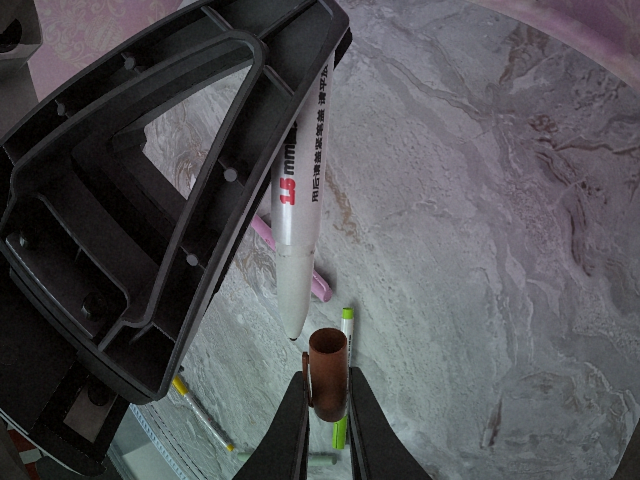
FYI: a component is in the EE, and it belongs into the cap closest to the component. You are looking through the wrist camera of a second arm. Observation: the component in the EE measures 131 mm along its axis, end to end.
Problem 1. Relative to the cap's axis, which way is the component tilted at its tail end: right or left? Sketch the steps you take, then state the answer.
Leading end at x=293, y=339
50 mm back along its center line: x=298, y=145
If it were straight, that would be at x=271, y=146
The difference has a component of 27.2 px right
At about 5.42 px/mm, that's 27.2 / 5.42 = 5.0 mm
Its tail end leans asin(5.0 / 50) = 6° that way, so its leading end points left
So: Right
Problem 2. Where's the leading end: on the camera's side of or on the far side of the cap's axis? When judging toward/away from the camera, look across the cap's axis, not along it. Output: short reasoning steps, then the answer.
Leading end at x=293, y=339, cap at x=328, y=340
Gap along the axis ≈ 2.9 mm
Pushed straight in, it lands at x=294, y=347
Its miss has a component of 3.9 px towards the camera
Scale that way ≈ 2.64 px/mm
Offset = 3.9 / 2.64 = 1.5 mm
So: Camera's side
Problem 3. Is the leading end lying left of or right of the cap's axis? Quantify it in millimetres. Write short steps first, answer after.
Leading end at x=293, y=339, cap at x=328, y=340
Gap along the axis ≈ 2.9 mm
Pushed straight in, it lands at x=294, y=347
Its miss has a component of 34.2 px left
Scale that way ≈ 3.62 px/mm
Offset = 34.2 / 3.62 = 9.4 mm
So: Left, 9.4 mm
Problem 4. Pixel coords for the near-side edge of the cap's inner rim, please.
x=329, y=353
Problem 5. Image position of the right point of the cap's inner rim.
x=344, y=338
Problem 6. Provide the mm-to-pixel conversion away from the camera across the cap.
2.6
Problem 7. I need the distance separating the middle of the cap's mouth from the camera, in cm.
8.3 cm
